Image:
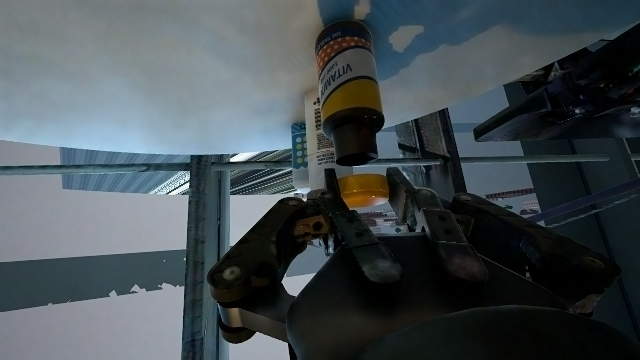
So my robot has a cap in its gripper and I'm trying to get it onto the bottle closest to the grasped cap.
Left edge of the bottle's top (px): [335, 162]
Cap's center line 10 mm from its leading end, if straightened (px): [360, 196]

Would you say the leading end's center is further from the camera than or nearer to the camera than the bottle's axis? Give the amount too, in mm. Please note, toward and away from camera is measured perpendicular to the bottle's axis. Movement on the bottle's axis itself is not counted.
Can't tell exactly from this view: probably between 8.0 mm nearer and 3.0 mm further. I'd look again from closer, or from another side.
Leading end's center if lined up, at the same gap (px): [359, 182]
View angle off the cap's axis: 75°

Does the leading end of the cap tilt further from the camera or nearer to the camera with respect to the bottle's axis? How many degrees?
2° further

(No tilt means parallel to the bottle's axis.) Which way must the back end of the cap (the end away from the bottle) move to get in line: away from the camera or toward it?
Away from the camera
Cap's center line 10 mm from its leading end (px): [360, 195]
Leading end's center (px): [358, 182]
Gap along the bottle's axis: 17.1 mm
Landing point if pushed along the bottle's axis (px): [356, 159]
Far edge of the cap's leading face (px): [359, 188]
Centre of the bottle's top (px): [356, 160]
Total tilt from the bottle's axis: 2°
